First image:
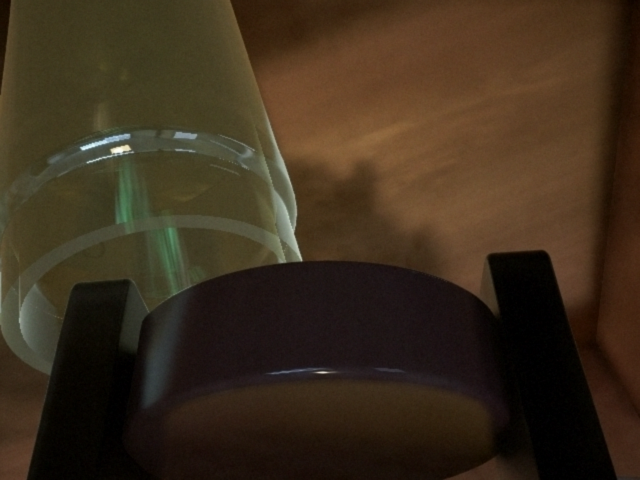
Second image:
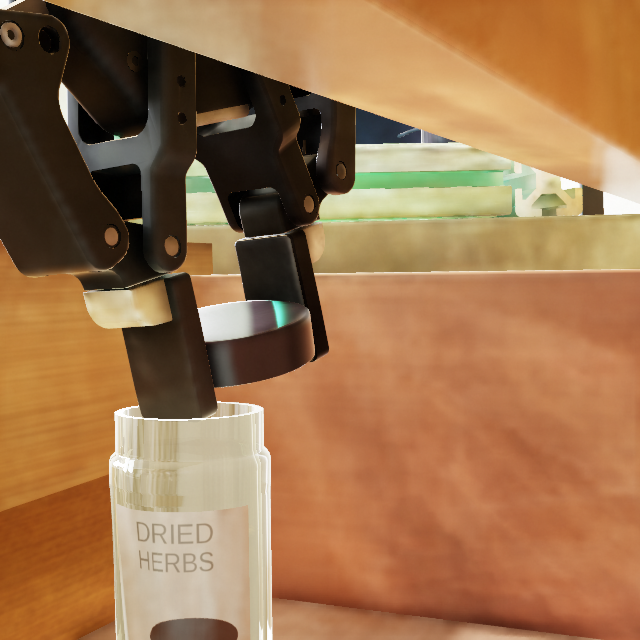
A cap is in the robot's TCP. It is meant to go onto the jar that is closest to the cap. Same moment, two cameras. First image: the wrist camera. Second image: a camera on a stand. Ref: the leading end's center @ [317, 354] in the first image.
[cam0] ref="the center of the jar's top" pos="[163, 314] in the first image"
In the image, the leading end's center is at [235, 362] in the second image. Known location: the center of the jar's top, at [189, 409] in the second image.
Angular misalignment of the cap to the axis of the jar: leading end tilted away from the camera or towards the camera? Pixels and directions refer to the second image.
Away
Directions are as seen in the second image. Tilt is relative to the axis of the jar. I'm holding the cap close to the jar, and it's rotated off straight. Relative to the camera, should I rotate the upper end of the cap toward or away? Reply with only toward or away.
away
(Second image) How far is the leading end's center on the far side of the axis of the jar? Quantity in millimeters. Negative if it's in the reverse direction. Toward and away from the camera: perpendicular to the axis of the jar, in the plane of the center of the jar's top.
12.6
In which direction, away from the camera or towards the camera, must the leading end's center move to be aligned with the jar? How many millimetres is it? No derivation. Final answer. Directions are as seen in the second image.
Towards, 12.6 mm
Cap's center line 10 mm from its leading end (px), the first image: [320, 434]
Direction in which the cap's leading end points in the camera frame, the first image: [-0.04, -0.83, 0.56]
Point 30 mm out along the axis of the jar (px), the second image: [185, 294]
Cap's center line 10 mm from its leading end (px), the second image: [230, 327]
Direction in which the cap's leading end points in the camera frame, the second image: [0.12, 0.96, 0.24]
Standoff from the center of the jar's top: 10.9 mm
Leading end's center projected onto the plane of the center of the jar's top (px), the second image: [236, 402]
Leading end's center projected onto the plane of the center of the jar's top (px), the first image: [296, 282]
